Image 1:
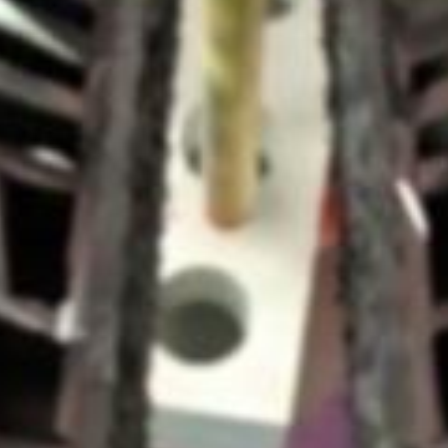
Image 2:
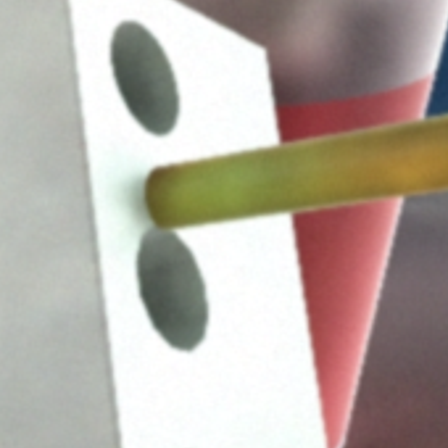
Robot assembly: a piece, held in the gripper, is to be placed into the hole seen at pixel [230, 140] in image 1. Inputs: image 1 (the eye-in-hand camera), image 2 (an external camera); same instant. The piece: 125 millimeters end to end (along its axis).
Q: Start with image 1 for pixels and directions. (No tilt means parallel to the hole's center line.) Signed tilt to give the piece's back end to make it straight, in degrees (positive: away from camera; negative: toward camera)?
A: -7°

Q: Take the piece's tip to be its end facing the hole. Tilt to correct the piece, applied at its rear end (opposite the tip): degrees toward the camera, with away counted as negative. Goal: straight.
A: 7°

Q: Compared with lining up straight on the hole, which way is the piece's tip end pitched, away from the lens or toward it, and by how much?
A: Toward the lens, 7°

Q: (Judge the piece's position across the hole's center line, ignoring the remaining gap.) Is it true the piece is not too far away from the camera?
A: Yes

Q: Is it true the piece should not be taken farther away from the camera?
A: No
